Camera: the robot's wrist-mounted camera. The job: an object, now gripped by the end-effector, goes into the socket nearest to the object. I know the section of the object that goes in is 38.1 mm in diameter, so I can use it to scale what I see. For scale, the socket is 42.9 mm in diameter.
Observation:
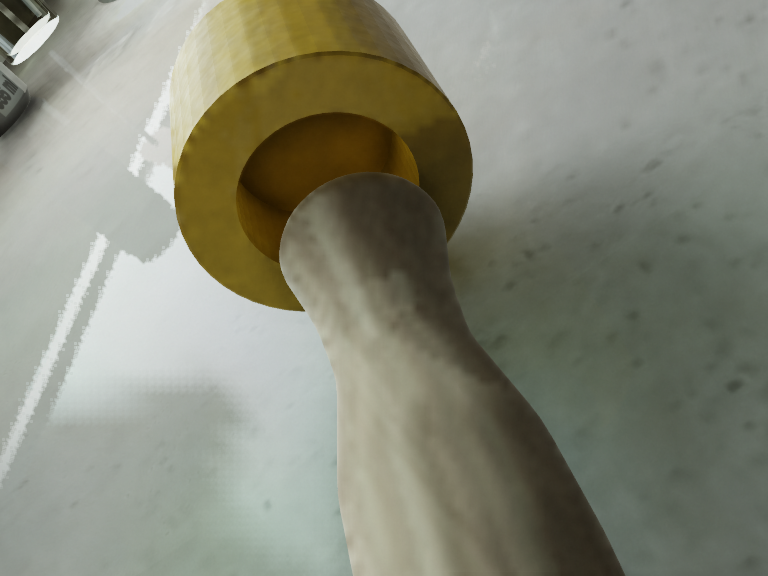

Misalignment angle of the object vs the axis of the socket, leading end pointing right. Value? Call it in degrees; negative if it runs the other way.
0

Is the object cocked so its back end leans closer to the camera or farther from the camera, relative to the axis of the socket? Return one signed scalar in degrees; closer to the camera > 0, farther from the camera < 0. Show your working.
If it were straight, the object would be seen about 36° from end-on
It's seen about 40° from end-on
Its back end leans 40 - 36 = 4° farther from the camera, so its leading end points closer to the camera
Answer: -4

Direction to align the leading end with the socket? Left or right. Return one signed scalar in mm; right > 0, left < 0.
-3.5

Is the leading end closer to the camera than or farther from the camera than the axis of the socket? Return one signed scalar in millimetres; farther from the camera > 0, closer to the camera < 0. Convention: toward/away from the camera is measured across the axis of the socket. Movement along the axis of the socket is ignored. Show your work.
Leading end at [357, 231], socket at [329, 197]
Gap along the axis ≈ 7.1 mm
Pushed straight in, it lands at [351, 214]
Its miss has a component of 23.3 px farther from the camera
Scale that way ≈ 3.54 px/mm
Offset = 23.3 / 3.54 = 6.6 mm
Answer: 6.6
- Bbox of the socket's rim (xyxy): [235, 112, 418, 271]
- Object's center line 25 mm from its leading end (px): [384, 304]
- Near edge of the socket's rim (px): [301, 118]
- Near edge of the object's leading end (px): [337, 173]
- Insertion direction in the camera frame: [-0.23, -0.62, 0.75]
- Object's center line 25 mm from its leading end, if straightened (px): [381, 299]
